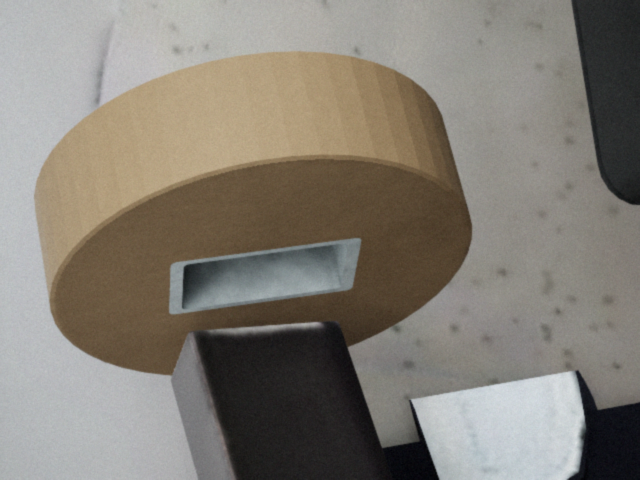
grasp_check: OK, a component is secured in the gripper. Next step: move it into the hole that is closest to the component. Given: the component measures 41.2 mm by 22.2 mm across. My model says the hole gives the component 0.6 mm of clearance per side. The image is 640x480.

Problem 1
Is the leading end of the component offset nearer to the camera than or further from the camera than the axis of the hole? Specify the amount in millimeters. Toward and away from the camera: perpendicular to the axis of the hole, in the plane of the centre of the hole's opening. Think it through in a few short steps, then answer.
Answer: Leading end at (253, 348), hole at (264, 276)
Gap along the axis ≈ 15.8 mm
Pushed straight in, it lands at (242, 295)
Its miss has a component of 14.3 px further from the camera
Scale that way ≈ 1.83 px/mm
Offset = 14.3 / 1.83 = 7.8 mm
Answer: Further, 7.8 mm

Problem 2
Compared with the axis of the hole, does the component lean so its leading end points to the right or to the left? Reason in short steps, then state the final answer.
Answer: Leading end at (253, 348)
30 mm back along its center line: (284, 447)
If it were straight, that would be at (275, 454)
The difference has a component of 9.7 px to the right
At about 4.01 px/mm, that's 9.7 / 4.01 = 2.4 mm
Its tail end leans asin(2.4 / 30) = 5° that way, so its leading end points to the left
Answer: Left

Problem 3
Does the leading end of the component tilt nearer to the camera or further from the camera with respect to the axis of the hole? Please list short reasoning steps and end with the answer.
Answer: If it were straight, the component would be seen about 63° from end-on
It's seen about 58° from end-on
Its tail end leans 63 - 58 = 5° nearer to the camera, so its leading end points further from the camera
Answer: Further

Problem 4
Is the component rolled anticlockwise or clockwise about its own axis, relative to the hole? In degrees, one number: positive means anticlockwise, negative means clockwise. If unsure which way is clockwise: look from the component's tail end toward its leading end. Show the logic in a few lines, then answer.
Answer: Across its leading end, its midline runs from (177, 354) to (327, 343)
Matched to the hole, that would run from (175, 364) to (330, 333)
So it's rolled about 13° clockwise
Answer: -13

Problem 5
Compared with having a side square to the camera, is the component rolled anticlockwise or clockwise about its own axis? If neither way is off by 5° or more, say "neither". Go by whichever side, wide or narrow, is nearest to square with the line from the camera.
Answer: Clockwise
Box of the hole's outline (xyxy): [181, 242, 348, 309]
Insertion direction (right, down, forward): [-0.20, -0.85, 0.49]
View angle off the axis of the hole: 61°
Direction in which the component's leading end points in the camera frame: [-0.27, -0.78, 0.56]
